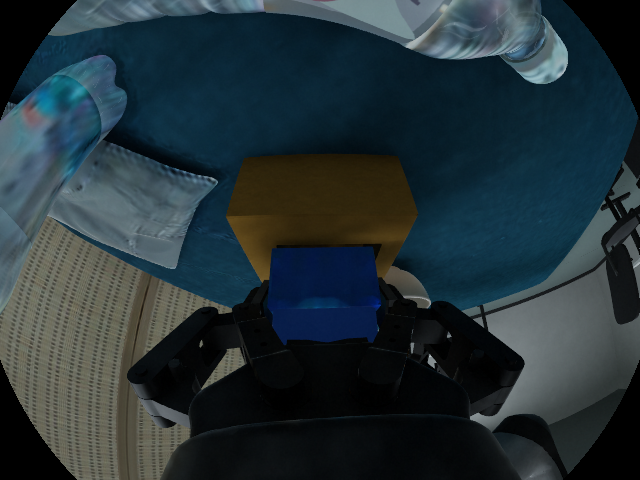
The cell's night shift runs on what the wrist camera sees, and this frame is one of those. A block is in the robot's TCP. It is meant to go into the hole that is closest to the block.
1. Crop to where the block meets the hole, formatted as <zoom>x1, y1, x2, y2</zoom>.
<zoom>240, 180, 440, 380</zoom>
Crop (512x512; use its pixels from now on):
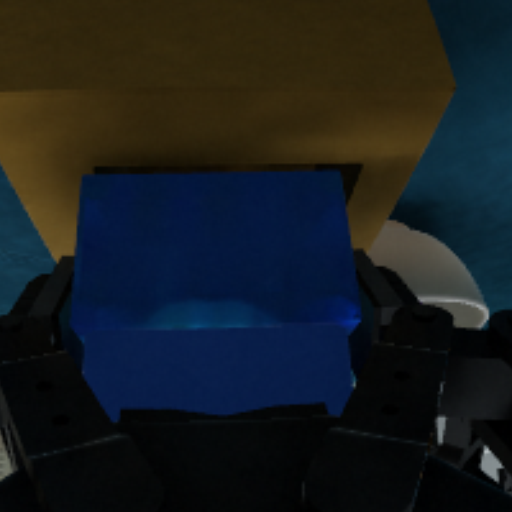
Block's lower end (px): (210, 230)
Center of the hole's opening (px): (226, 225)
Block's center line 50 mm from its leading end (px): (215, 409)
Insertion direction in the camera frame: [-0.01, -0.84, 0.54]
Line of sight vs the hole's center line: 64 degrees
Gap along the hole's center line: 3.0 mm
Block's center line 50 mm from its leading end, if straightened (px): (213, 409)
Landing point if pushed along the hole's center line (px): (210, 220)
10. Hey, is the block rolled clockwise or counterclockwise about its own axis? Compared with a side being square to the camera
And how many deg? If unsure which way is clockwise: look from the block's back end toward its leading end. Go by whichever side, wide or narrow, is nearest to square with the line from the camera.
Clockwise, 1 degree
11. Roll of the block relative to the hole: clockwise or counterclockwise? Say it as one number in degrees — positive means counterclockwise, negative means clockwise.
-1
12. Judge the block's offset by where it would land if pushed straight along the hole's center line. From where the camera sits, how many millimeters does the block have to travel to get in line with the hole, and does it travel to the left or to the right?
4.5 mm, to the right
